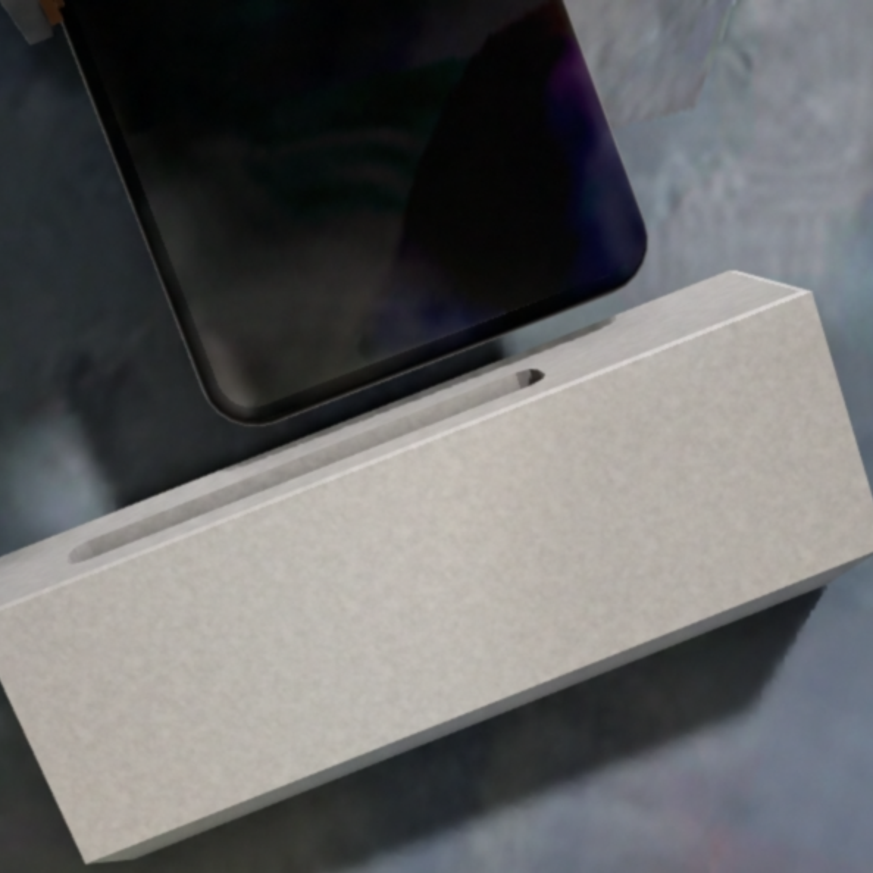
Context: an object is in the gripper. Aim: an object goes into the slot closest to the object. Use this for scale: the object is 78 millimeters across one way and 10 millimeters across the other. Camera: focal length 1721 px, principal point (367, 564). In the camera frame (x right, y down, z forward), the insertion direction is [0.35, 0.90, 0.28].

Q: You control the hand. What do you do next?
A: Tilt the object's rear end 13 deg toward the camera, pivoting on its leading end. Twist it 2 deg counterclockwise, as seen from its rear end. Move the object 26.9 mm left and 14.2 mm toward the camera. Then push it straight in.

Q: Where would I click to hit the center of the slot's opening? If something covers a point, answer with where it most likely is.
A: (305, 464)

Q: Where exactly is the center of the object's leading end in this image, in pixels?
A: (442, 358)

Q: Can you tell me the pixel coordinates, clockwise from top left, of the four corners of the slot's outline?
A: (69, 547), (532, 365), (550, 377), (65, 568)

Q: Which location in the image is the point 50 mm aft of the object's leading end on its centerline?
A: (335, 72)

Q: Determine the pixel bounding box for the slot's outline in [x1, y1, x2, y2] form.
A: [65, 365, 550, 568]

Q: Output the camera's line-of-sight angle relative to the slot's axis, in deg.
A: 78 deg

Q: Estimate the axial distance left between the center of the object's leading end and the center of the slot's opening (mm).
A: 5.4 mm

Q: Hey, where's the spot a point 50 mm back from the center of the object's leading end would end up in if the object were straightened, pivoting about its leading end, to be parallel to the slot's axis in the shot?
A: (335, 65)

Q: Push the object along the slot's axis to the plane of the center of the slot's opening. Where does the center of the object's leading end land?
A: (452, 389)

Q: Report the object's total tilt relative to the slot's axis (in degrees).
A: 13 deg
